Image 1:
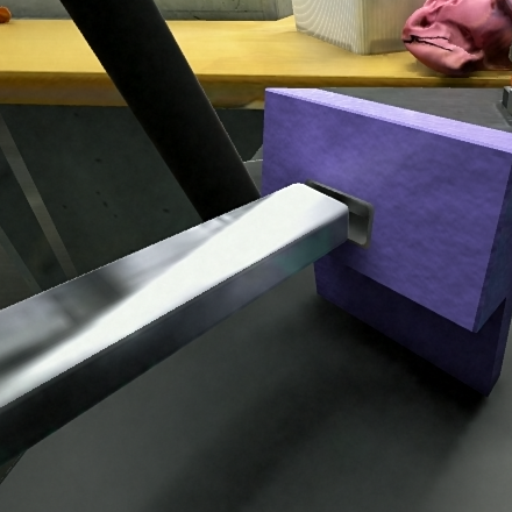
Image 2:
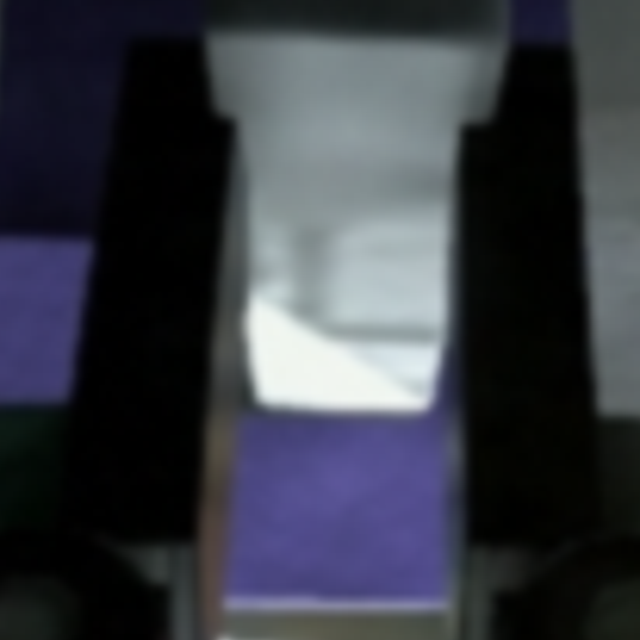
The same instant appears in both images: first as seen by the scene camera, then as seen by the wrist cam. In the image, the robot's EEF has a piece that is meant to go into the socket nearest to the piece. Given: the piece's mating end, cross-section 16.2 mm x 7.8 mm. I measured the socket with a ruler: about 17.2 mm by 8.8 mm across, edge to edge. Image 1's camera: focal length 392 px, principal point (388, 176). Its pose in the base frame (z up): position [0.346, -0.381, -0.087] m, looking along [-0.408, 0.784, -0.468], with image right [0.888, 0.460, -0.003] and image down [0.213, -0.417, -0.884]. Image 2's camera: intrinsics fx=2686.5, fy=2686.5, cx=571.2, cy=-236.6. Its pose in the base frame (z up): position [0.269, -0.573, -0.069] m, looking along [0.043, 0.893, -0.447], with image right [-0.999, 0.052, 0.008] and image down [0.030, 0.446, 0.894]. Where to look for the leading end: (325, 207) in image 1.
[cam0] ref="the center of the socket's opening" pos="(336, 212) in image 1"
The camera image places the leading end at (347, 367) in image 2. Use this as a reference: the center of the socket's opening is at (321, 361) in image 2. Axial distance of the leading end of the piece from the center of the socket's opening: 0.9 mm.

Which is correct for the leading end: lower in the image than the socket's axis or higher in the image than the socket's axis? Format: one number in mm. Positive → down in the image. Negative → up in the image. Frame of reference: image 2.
+0.6
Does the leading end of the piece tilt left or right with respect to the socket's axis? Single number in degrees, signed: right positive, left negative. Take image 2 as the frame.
+1
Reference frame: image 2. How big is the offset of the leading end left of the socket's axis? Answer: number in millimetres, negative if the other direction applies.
-2.4
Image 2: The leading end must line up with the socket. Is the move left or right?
Left
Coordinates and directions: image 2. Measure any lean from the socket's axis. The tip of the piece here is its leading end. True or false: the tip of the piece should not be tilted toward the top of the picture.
False
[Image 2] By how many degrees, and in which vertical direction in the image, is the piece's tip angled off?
8° down
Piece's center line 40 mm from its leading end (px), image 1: (116, 317)
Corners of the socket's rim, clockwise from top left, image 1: (308, 181), (370, 206), (365, 246), (306, 218)
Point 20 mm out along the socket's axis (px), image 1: (255, 241)
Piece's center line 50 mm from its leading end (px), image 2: (354, 260)
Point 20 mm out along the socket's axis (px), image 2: (324, 357)
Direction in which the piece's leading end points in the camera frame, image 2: [-0.09, 0.37, 0.92]
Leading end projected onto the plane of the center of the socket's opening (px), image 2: (346, 368)
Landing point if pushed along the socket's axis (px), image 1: (328, 206)
